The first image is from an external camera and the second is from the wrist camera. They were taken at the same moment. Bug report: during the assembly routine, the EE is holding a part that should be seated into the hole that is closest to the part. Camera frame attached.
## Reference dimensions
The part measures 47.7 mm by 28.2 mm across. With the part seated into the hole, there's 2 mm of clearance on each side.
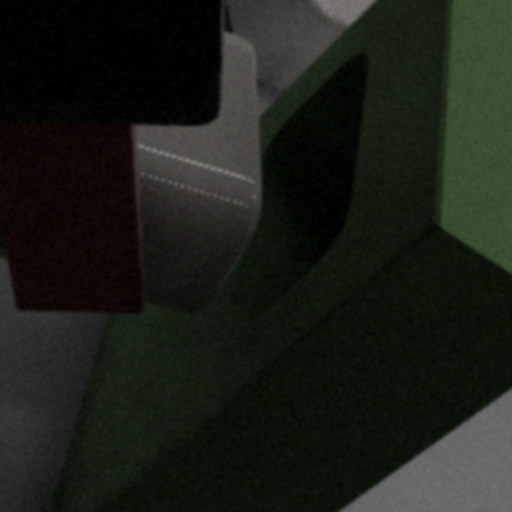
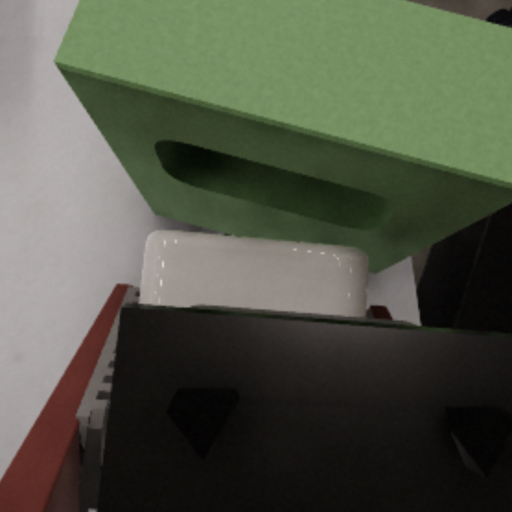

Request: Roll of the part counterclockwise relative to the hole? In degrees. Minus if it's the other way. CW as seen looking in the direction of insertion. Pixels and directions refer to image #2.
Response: 2
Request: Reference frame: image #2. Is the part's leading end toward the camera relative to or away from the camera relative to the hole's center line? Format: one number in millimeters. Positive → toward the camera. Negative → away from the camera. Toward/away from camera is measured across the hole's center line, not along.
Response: -6.3
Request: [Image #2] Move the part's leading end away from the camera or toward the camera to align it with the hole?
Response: toward
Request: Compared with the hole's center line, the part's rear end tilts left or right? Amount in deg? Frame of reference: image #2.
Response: right, 10 deg
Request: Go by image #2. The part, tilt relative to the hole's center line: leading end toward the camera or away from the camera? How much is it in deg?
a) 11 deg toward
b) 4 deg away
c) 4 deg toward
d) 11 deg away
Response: a
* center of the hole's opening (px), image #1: x=300, y=185
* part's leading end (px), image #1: x=229, y=175
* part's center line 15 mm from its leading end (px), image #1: x=146, y=149
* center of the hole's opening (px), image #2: x=272, y=189
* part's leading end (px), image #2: x=259, y=238
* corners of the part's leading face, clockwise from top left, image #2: x=141, y=228, x=168, y=229, x=355, y=246, x=374, y=249
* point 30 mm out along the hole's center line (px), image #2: x=235, y=327
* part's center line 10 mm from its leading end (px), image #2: x=255, y=283
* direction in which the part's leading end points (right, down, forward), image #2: [0.09, -0.99, 0.11]
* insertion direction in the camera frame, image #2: [0.25, -0.92, 0.29]
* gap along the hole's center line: 10.0 mm
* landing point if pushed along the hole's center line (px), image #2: x=271, y=196
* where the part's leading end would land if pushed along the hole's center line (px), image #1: x=277, y=205
